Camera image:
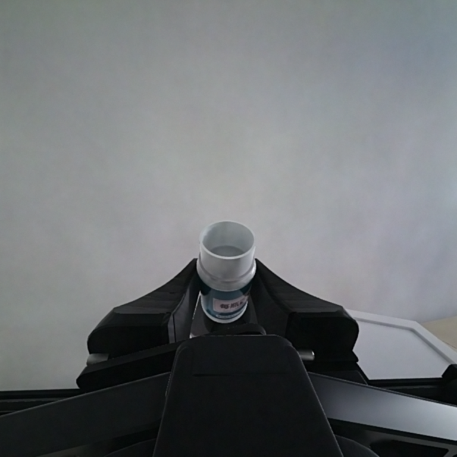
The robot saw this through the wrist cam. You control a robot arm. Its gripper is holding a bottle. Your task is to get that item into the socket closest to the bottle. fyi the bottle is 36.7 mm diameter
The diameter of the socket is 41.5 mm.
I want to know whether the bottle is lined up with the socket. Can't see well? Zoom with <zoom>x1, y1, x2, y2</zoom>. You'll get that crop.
<zoom>150, 200, 320, 370</zoom>
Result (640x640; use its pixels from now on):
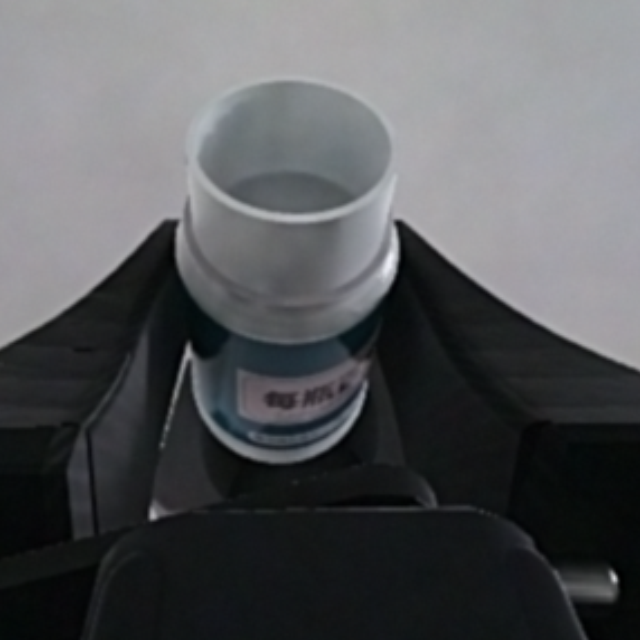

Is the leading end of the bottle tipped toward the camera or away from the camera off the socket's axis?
away

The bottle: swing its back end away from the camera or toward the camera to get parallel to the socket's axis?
away

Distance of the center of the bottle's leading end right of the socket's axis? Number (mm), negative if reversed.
-0.4
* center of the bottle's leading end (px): [279, 373]
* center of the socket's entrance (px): [289, 424]
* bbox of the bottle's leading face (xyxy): [195, 300, 363, 465]
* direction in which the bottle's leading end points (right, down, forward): [-0.05, 0.78, 0.63]
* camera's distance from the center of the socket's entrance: 15.7 cm

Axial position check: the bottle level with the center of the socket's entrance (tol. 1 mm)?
no
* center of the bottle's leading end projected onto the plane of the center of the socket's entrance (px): [287, 425]
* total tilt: 11°
